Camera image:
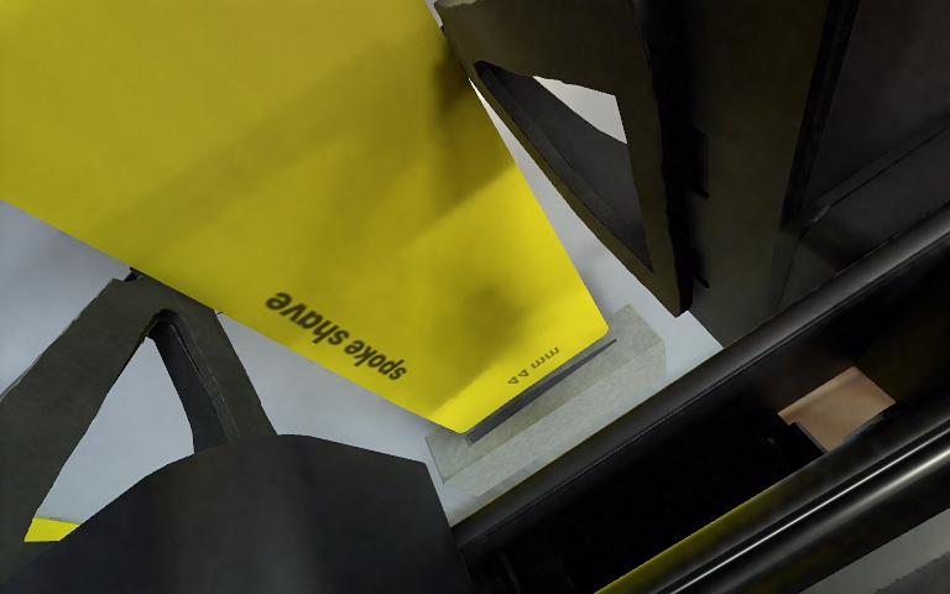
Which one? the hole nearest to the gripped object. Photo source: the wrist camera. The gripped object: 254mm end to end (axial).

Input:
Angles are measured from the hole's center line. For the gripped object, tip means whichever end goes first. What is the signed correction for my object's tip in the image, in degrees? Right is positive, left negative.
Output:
-6°
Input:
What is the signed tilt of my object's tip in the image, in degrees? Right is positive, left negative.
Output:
6°
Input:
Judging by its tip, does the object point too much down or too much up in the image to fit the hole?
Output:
down
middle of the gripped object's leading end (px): (534, 383)
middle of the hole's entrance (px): (539, 389)
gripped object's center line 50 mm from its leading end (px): (478, 330)
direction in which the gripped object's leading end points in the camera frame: [0.46, 0.49, 0.74]
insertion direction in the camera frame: [0.36, 0.48, 0.80]
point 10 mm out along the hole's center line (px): (533, 381)
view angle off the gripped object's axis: 29 degrees
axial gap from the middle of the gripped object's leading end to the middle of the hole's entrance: 8.6 mm
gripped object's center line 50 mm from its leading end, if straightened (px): (494, 332)
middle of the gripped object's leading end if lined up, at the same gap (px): (534, 382)
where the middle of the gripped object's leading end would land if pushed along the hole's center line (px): (539, 389)
